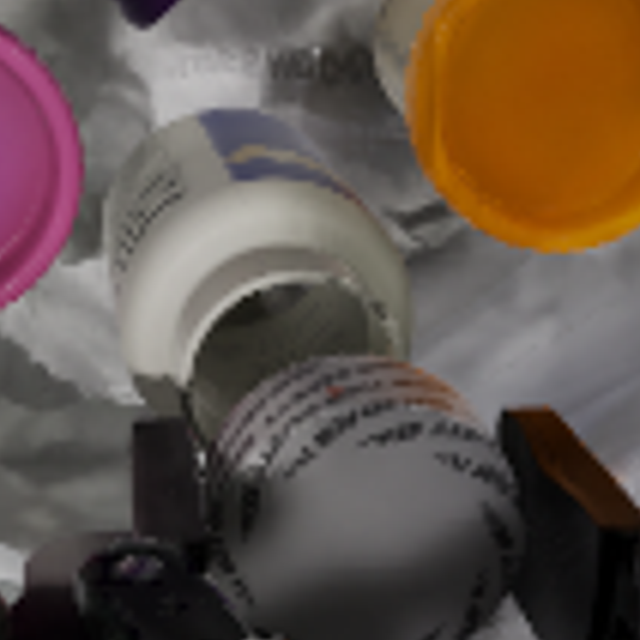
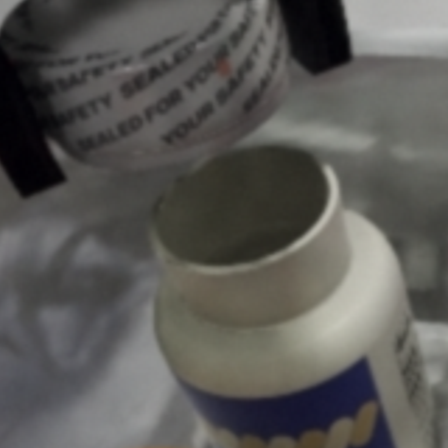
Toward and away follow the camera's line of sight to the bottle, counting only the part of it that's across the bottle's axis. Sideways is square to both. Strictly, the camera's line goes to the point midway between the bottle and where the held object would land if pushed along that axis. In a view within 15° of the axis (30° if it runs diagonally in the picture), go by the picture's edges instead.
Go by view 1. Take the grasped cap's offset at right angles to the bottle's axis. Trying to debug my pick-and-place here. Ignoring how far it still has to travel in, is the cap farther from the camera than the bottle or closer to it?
Farther

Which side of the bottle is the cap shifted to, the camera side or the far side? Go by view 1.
The far side, 6.7 mm.

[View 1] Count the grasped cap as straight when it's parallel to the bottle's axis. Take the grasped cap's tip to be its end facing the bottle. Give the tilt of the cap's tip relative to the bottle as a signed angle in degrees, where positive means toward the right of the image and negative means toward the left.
+2°

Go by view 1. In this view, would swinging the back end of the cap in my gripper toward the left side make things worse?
Yes
